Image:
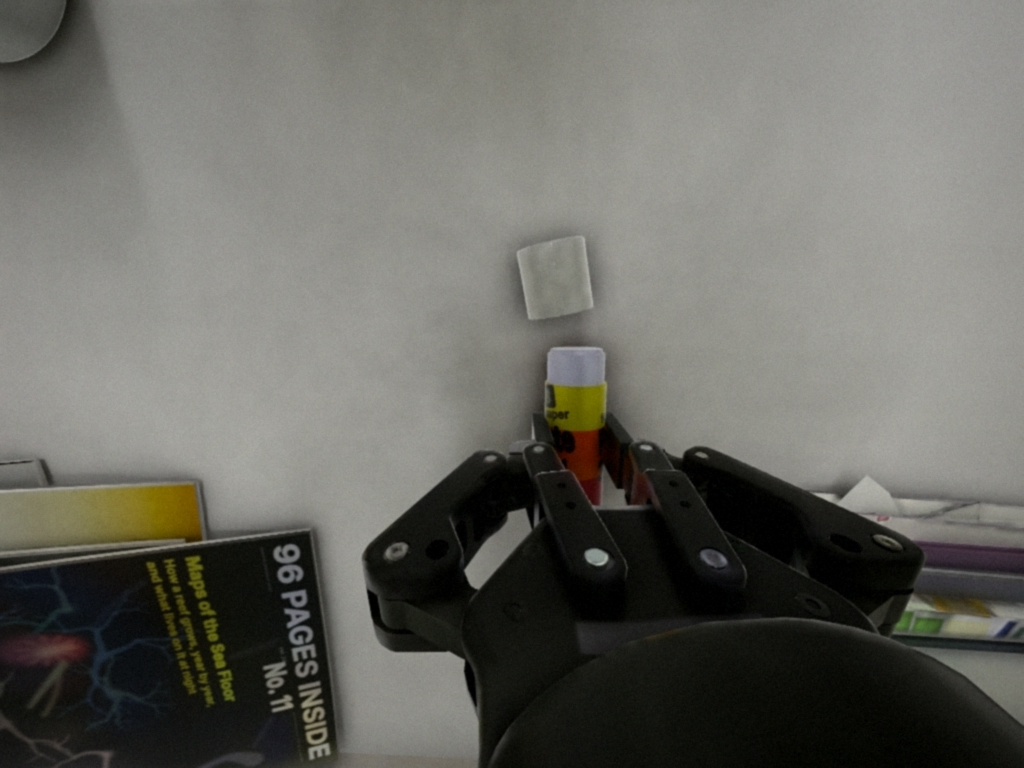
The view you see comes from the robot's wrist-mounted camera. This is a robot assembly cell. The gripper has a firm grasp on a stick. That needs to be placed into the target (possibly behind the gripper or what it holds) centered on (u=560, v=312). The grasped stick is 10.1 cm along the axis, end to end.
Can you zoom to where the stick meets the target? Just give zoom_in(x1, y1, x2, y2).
zoom_in(410, 260, 690, 540)
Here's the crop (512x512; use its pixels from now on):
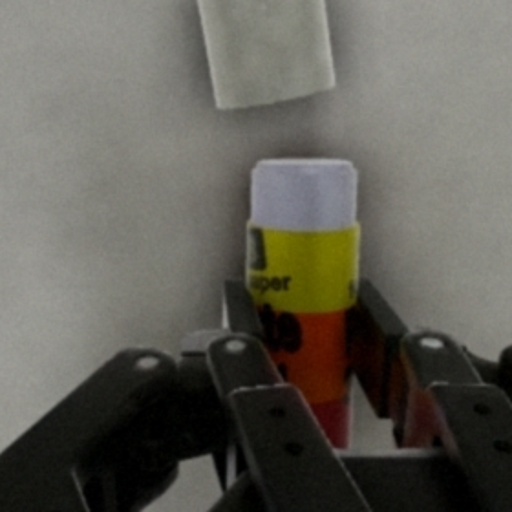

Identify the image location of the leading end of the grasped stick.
(303, 161)

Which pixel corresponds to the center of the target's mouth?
(275, 95)

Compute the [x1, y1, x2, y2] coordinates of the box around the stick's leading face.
[256, 158, 352, 165]

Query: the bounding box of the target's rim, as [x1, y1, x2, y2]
[221, 84, 331, 108]

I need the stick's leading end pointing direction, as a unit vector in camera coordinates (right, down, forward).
[-0.01, -0.98, -0.18]

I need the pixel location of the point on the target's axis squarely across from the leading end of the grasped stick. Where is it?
(286, 167)

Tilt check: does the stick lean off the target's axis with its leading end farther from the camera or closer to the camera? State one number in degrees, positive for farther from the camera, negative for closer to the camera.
7

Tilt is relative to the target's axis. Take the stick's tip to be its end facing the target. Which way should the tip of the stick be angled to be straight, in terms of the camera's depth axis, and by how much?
Toward the camera, 7°

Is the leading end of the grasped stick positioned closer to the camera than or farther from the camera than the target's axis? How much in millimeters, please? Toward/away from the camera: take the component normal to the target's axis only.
Hard to tell from this view: somewhere between 13.0 mm closer and 6.0 mm farther. I'd look again from closer, or from another side.

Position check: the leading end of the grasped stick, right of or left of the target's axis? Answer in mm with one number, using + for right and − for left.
4.6
